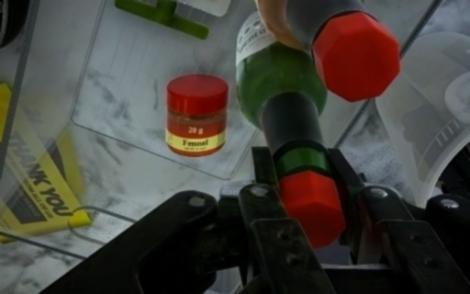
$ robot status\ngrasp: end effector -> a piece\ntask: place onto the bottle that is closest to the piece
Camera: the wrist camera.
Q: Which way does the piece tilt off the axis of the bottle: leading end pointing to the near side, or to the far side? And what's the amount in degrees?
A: 5° to the near side
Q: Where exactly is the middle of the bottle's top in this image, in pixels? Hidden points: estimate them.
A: [306, 188]
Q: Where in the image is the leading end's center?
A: [303, 197]
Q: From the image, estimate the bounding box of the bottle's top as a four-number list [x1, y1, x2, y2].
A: [278, 165, 334, 209]
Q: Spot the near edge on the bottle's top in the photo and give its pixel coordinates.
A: [300, 165]
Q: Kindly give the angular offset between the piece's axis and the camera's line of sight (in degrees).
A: 44
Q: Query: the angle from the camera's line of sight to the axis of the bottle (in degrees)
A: 38
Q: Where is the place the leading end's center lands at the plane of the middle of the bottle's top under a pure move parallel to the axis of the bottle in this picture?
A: [302, 190]
